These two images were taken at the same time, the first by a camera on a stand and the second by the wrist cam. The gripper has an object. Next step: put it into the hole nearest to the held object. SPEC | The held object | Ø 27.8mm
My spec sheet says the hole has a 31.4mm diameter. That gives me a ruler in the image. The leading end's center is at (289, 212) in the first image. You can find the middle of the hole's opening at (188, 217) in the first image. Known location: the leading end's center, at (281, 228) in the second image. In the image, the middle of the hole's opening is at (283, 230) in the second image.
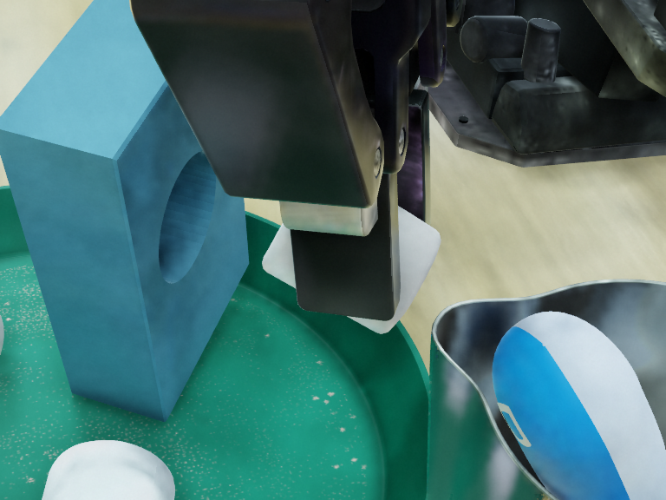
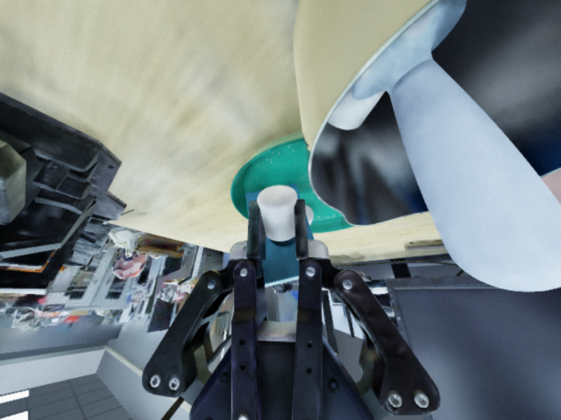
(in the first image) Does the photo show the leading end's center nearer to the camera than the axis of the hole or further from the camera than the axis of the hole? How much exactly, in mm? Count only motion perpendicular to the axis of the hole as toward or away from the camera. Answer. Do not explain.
Nearer, 4 mm

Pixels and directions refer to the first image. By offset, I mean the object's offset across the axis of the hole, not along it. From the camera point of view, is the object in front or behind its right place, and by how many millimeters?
In front, 4 mm

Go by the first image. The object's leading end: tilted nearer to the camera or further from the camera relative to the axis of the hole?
Nearer

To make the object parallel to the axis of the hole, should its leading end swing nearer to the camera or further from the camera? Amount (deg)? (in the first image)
Further, 16°

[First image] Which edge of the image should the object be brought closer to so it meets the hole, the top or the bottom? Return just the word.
bottom

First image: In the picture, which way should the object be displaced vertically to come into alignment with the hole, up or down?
Down
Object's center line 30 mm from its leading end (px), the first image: (404, 279)
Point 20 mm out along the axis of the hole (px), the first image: (268, 239)
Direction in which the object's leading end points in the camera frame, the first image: [-0.86, -0.50, -0.06]
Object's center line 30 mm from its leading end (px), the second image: (277, 197)
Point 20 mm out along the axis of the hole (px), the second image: (282, 221)
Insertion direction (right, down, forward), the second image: [0.06, 0.47, 0.88]
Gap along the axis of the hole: 24 mm
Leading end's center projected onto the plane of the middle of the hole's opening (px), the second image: (283, 238)
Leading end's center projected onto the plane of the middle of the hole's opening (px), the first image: (189, 186)
